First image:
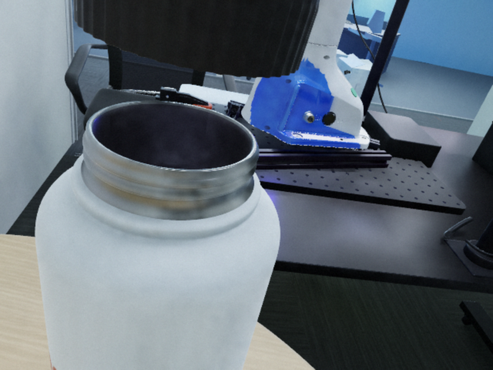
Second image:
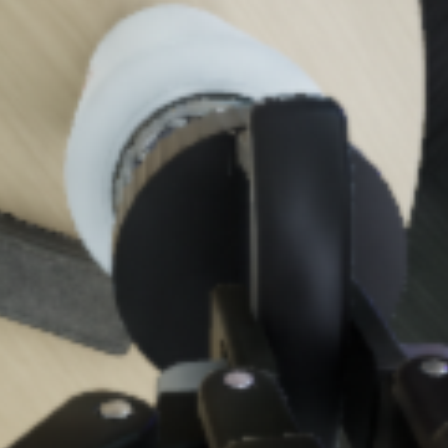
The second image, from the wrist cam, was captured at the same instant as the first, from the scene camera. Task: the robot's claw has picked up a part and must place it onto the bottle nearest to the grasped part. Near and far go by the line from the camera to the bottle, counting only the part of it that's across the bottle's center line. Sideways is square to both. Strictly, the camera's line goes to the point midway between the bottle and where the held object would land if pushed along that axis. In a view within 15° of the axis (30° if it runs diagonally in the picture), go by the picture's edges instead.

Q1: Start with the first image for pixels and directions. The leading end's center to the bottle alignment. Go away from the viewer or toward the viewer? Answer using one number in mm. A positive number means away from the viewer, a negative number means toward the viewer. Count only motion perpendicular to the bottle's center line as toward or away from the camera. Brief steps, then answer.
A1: The first image: leading end at [193, 39], bottle at [176, 129]
The second image: leading end at [250, 239], bottle at [220, 208]
Let g be the gap along the axis, d the offset away from the first image's camera, and s the offset to the right in the first image
s ≈ 2.5 mm
In the first image it looks 28.6 mm out along the axis: 0.92 g + 0.4 d = 28.6
In the second image it looks 4.1 mm across the axis (right is positive): 0.91 d + 0.42 s = 4.1
Solving: g = 29.6 mm, d = 3.4 mm
Answer: -3.4
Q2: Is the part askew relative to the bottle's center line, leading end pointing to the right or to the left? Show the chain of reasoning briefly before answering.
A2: Leading end at [193, 39]
10 mm back along its center line: [199, 4]
If it were straight, that would be at [197, 4]
The difference has a component of 1.3 px to the right
At about 3.41 px/mm, that's 1.3 / 3.41 = 0.4 mm
Its tail end leans asin(0.4 / 10) = 2° that way, so its leading end points to the left
Answer: left
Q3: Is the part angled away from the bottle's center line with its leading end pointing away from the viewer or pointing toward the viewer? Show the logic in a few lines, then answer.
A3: If it were straight, the part would be seen about 80° from end-on
It's seen about 78° from end-on
Its tail end leans 80 - 78 = 2° toward the viewer, so its leading end points away from the viewer
Answer: away
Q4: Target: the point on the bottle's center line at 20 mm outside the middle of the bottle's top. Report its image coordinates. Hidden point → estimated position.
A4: [182, 71]
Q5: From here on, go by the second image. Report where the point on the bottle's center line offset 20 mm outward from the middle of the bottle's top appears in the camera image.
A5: [229, 230]
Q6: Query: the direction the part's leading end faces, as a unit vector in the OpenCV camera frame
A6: [0.04, -0.34, 0.94]
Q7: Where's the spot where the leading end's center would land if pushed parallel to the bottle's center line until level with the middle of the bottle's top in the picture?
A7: [235, 206]
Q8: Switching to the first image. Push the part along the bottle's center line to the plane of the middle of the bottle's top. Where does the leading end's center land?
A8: [184, 127]
